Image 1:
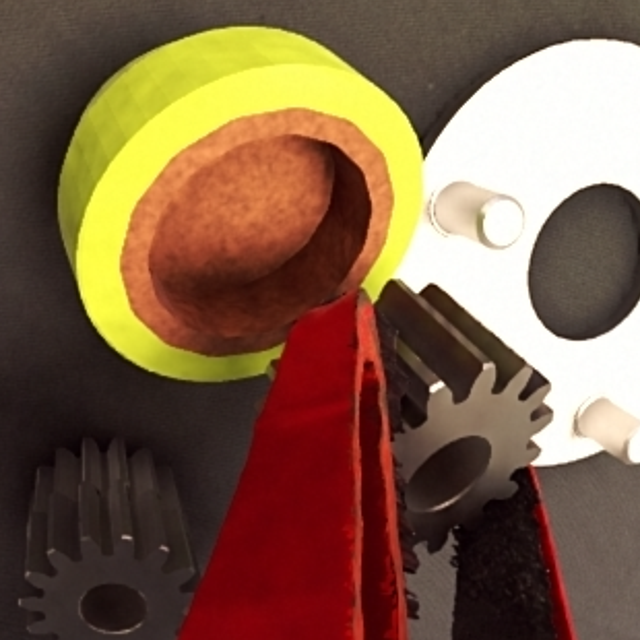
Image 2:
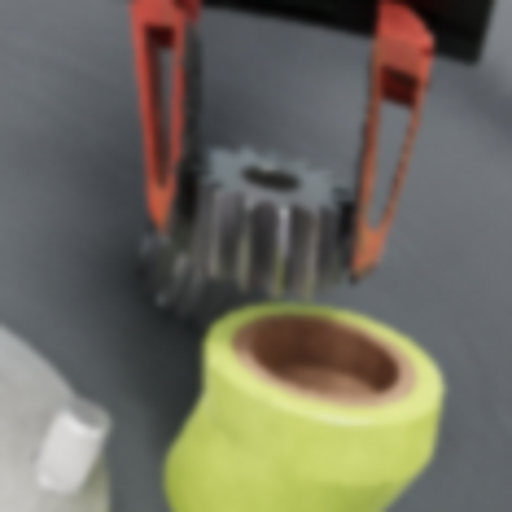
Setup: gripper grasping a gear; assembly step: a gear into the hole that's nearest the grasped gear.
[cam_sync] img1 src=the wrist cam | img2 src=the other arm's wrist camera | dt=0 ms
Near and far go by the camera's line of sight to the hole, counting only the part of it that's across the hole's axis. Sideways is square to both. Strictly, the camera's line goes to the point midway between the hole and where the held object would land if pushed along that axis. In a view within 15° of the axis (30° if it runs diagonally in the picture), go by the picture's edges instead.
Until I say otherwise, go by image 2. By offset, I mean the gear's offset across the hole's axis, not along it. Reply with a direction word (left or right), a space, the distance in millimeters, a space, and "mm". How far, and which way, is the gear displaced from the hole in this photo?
left 17 mm
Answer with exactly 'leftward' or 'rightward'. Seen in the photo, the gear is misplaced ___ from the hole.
leftward
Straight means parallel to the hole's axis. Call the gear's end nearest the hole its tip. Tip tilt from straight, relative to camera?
4° away from the camera.
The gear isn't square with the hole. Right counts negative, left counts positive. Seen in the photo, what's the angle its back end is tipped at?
-4°
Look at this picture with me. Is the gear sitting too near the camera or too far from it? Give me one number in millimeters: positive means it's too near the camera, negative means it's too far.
-5 mm
